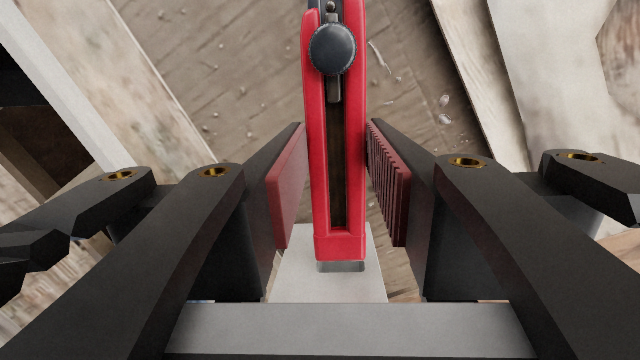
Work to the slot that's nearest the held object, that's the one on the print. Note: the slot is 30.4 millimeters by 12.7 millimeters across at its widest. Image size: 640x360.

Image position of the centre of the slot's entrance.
[340, 265]
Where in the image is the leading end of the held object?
[340, 257]
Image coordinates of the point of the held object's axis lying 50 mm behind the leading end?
[337, 176]
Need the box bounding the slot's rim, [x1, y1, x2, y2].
[315, 258, 365, 272]
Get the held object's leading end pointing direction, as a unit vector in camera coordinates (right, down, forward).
[0.06, 0.94, 0.34]
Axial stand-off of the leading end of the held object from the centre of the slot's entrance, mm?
10.8 mm
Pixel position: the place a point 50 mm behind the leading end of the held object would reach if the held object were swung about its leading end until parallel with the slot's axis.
[335, 176]
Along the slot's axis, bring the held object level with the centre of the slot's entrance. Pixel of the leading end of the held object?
[340, 272]
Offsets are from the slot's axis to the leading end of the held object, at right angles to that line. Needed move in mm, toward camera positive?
-6.3 mm
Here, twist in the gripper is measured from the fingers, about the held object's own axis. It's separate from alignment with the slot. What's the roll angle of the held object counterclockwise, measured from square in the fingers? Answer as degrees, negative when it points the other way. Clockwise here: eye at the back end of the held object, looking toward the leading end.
+0.5
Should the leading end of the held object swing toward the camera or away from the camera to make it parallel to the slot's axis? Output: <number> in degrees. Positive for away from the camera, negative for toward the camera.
-0.9
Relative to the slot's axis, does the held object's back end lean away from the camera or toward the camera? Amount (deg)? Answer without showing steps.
toward, 0.9°
